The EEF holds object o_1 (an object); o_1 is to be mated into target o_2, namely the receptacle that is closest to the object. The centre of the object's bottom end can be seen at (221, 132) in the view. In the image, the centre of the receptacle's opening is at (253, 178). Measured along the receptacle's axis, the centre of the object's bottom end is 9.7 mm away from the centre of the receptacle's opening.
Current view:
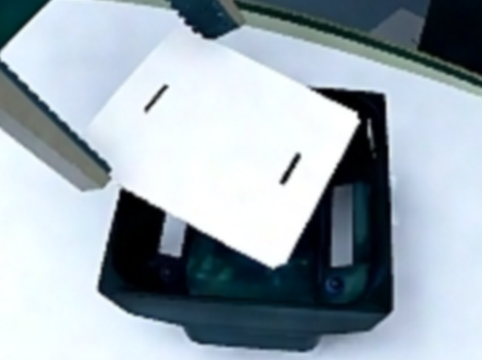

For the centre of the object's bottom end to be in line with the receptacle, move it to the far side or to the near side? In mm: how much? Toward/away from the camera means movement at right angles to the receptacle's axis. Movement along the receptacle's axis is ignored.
near side, 13.5 mm

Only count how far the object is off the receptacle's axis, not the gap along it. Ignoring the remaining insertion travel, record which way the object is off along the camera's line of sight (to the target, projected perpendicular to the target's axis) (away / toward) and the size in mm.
Away, 13.5 mm

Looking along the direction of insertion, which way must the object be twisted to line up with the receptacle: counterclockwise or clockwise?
counterclockwise

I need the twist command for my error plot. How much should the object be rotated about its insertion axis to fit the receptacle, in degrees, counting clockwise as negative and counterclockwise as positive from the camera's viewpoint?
22°

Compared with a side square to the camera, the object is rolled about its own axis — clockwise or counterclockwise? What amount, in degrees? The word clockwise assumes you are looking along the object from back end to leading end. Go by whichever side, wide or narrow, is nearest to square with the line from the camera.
clockwise, 23 deg

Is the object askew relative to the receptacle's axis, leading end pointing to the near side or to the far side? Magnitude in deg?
far side, 8 deg

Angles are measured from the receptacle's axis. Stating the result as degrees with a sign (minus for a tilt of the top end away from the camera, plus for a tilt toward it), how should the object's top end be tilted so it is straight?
-8°

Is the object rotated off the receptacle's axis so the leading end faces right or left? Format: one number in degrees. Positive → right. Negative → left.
-11

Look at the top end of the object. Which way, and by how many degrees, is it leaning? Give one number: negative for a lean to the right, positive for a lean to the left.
-11°
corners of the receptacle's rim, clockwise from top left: (156, 86), (380, 95), (387, 306), (102, 286)
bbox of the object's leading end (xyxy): [82, 33, 345, 263]
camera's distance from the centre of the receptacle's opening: 15.7 cm
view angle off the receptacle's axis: 33 deg
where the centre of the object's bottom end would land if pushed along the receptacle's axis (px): (224, 150)
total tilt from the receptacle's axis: 13 deg
